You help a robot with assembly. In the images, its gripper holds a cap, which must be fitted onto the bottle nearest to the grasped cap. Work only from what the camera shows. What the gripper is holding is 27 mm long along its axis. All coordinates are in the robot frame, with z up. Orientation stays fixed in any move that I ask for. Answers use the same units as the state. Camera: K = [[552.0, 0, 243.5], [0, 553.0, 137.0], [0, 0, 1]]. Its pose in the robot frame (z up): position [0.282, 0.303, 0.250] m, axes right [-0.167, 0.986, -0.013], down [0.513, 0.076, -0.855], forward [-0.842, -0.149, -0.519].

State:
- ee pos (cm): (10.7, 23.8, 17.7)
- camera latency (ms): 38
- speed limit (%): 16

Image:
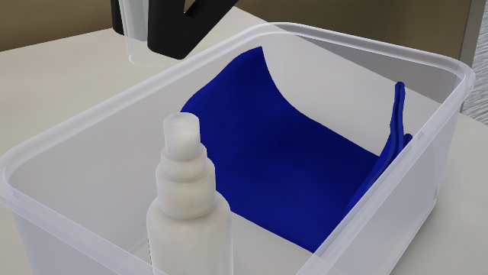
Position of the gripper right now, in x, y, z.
(10.7, 23.8, 17.7)

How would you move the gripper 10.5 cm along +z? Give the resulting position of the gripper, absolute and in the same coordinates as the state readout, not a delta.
(10.7, 23.8, 28.2)
